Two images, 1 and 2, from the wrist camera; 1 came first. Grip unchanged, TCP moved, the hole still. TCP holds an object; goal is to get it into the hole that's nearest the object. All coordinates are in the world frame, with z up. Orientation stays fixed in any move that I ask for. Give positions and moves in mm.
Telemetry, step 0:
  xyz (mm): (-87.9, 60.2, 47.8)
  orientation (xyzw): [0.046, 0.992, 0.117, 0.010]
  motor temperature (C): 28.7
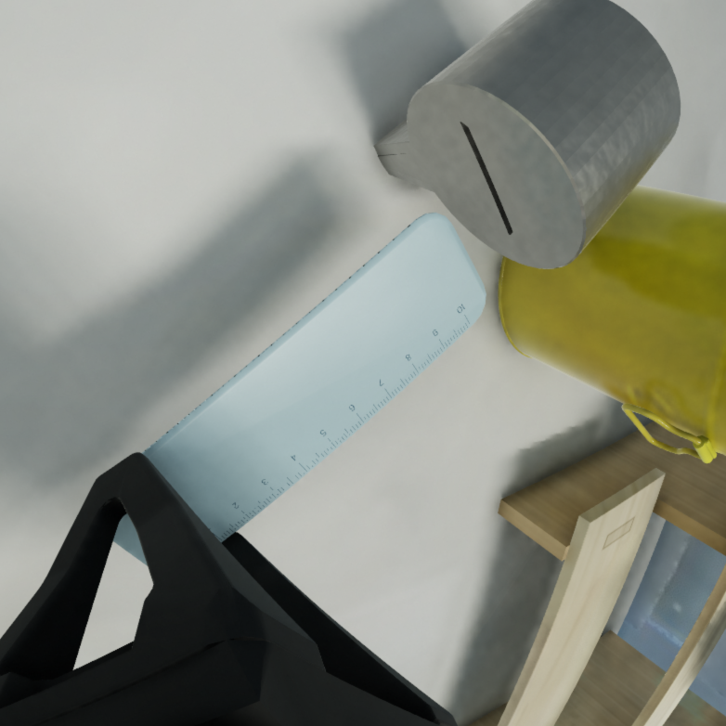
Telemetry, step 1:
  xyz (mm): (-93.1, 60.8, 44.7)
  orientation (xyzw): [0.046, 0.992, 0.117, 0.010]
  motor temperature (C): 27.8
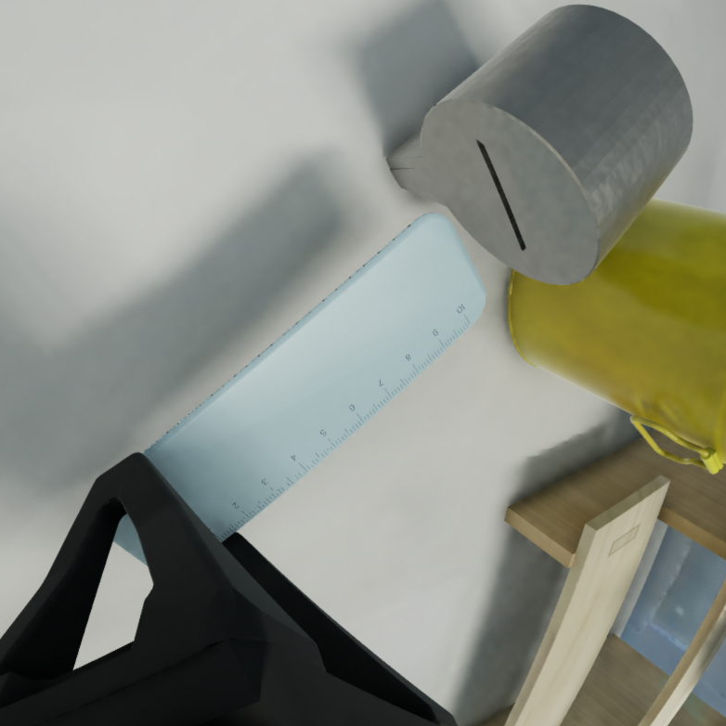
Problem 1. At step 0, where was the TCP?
(-87.9, 60.2, 47.8)

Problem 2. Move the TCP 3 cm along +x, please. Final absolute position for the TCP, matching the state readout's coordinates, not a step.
(-63.1, 60.8, 44.7)
